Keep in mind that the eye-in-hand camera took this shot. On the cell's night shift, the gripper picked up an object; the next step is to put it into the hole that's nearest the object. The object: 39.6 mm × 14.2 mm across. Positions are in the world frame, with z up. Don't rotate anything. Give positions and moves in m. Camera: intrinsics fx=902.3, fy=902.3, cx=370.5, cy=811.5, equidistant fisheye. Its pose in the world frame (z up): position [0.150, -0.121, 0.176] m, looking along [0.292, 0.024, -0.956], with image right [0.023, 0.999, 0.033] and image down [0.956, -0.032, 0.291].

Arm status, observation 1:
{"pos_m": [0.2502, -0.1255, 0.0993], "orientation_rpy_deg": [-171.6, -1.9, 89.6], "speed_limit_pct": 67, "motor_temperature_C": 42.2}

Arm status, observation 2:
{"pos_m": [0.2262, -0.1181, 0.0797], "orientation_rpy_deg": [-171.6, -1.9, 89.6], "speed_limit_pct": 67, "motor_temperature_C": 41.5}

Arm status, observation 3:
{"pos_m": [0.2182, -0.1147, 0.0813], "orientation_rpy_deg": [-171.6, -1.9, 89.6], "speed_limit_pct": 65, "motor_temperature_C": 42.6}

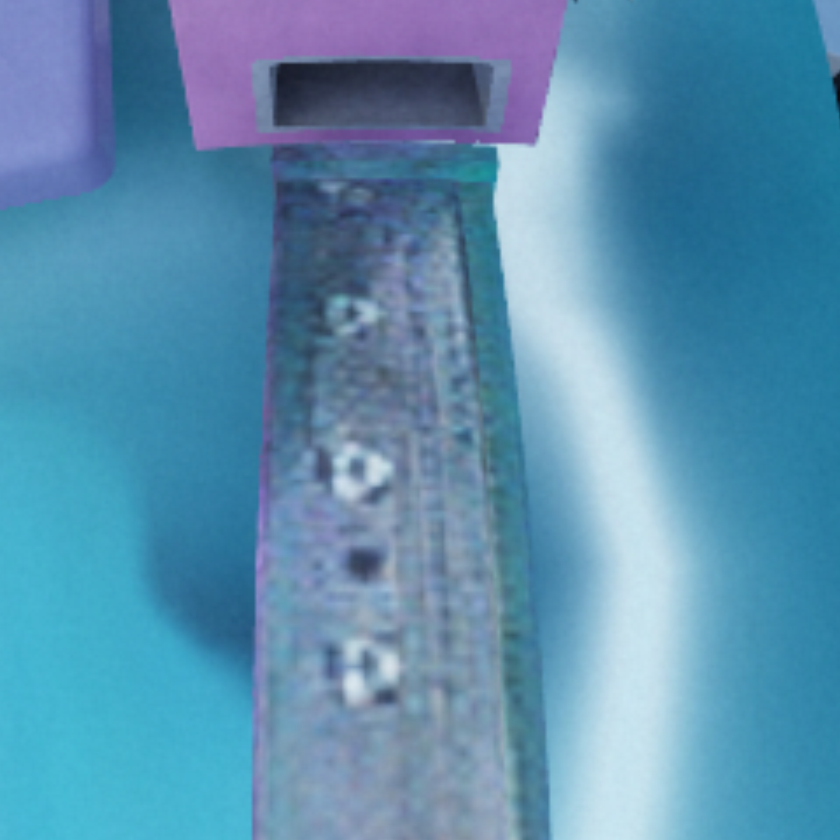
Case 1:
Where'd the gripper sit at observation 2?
[0.2262, -0.1181, 0.0797]
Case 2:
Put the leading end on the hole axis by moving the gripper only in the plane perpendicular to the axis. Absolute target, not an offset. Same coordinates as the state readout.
[0.2169, -0.1144, 0.0839]
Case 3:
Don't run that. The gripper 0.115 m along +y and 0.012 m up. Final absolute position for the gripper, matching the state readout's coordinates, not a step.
[0.2182, 0.0003, 0.0933]
